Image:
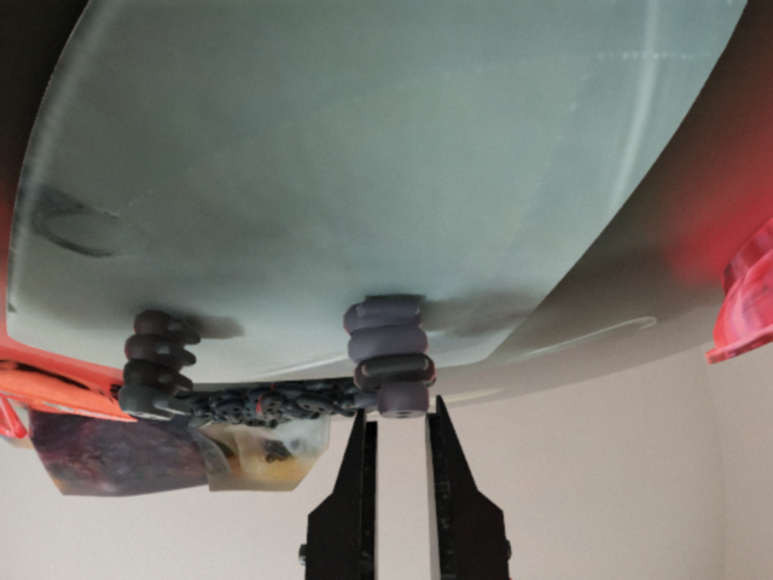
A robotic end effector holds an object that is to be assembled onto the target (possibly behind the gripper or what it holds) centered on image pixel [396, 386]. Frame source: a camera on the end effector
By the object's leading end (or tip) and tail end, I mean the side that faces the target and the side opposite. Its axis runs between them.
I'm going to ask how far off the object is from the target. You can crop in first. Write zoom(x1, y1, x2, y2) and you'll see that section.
zoom(330, 300, 480, 450)
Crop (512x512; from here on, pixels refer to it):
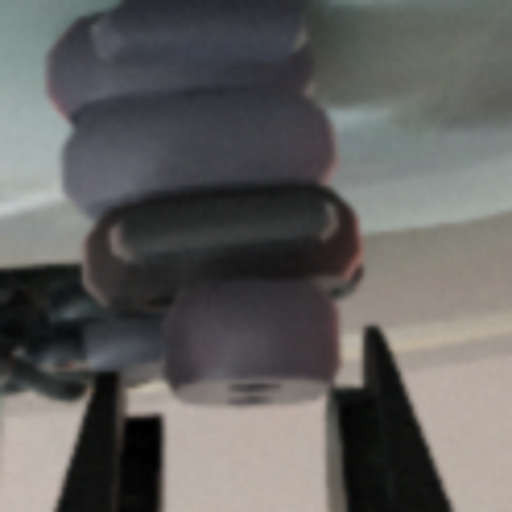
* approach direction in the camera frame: [-0.10, -0.90, 0.43]
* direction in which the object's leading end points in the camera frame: [-0.01, -0.89, 0.46]

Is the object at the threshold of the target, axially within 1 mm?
yes
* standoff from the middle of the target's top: 0.09 cm
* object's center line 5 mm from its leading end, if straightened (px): (256, 366)
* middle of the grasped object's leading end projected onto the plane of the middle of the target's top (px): (248, 293)

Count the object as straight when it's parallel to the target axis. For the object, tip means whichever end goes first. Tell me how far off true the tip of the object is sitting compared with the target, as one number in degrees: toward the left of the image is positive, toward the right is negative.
-5°

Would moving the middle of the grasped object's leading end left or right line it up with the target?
left

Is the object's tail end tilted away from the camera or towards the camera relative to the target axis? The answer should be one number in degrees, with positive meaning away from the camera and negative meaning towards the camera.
-2

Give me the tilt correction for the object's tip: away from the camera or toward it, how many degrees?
Toward the camera, 2°
